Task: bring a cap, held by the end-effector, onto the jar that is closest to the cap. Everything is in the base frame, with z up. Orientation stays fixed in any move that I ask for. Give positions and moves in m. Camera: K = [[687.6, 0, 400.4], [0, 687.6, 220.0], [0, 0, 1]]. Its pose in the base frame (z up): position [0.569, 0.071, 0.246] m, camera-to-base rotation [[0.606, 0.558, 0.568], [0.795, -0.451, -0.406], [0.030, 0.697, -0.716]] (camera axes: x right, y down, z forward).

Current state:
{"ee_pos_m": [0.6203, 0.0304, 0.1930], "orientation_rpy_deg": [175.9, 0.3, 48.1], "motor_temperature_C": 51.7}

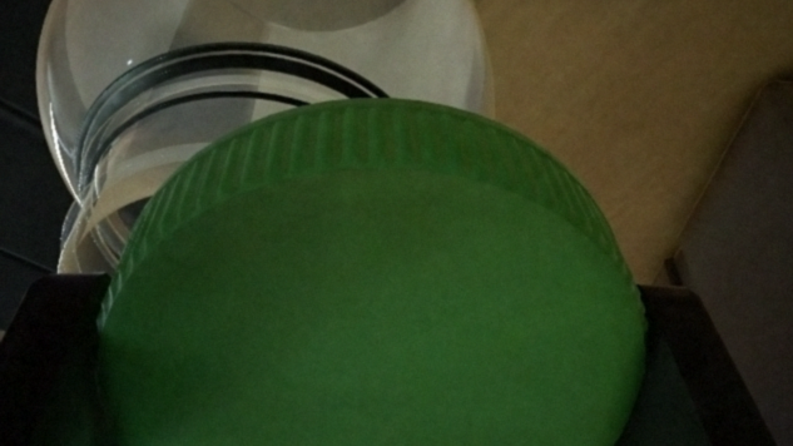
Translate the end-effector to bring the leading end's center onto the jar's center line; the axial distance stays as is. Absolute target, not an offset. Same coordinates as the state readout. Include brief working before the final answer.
Now at [0.6203, 0.0304, 0.1930]
Move by [-0.0052, -0.0187, 0.0000]
x: 0.6203 - 0.0052 = 0.6151
y: 0.0304 - 0.0187 = 0.0117
z: 0.1930 + 0.0000 = 0.1930
=> [0.6151, 0.0117, 0.1930]
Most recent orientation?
[175.9, 0.3, 48.1]
